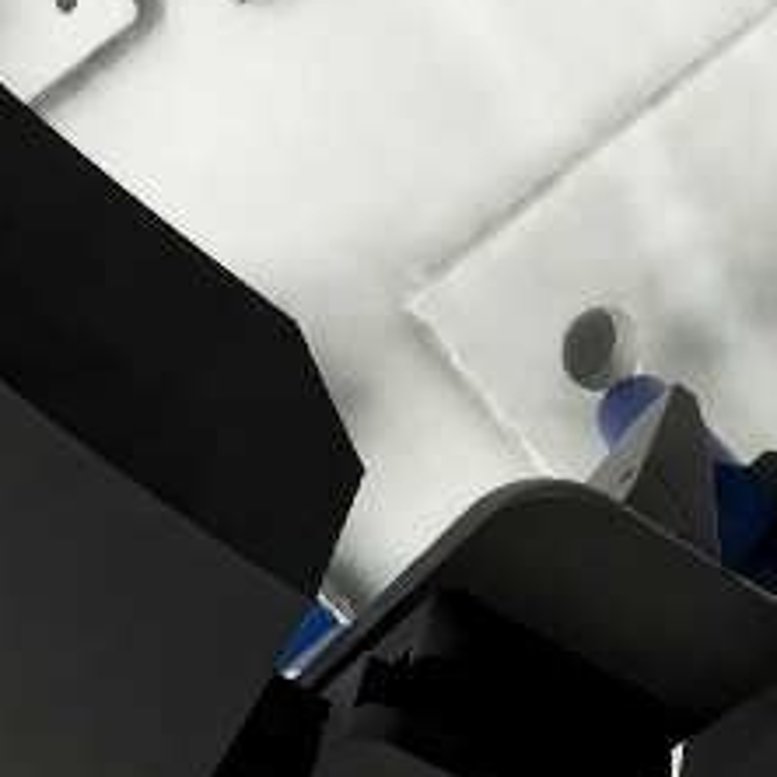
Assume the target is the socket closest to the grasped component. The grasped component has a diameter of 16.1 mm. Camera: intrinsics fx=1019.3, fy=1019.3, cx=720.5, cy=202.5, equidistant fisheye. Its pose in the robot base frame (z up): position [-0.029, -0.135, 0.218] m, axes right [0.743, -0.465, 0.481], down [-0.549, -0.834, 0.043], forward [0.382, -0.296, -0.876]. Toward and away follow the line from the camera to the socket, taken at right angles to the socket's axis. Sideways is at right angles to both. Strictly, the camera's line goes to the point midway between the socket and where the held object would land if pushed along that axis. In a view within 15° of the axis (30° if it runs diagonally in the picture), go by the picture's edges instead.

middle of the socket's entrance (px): (603, 349)
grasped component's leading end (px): (639, 416)
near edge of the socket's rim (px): (567, 330)
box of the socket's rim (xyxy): [563, 307, 641, 390]
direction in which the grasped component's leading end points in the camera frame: [-0.29, -0.09, 0.95]
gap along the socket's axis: 18.3 mm
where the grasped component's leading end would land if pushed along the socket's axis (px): (601, 395)

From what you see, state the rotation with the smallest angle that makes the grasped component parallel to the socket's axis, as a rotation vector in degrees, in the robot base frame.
[4, 12, 0]

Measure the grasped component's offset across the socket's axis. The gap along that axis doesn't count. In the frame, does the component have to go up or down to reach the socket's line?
It has to go up in the frame.

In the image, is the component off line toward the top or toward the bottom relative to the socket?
Toward the bottom

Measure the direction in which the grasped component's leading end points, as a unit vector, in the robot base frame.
[0.20, -0.07, -0.98]

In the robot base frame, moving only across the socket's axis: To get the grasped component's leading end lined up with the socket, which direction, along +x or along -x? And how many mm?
+x, 5.4 mm

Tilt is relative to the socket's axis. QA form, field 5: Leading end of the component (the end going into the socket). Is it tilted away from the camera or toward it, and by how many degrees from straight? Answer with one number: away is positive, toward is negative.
9°

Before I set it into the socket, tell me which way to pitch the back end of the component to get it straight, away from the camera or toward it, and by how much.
Away from the camera by 9°

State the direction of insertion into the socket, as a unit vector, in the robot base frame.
[0.00, 0.00, -1.00]

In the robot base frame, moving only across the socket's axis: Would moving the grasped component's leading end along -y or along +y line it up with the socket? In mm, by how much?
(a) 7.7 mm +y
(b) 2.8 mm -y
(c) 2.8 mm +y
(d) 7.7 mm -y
a
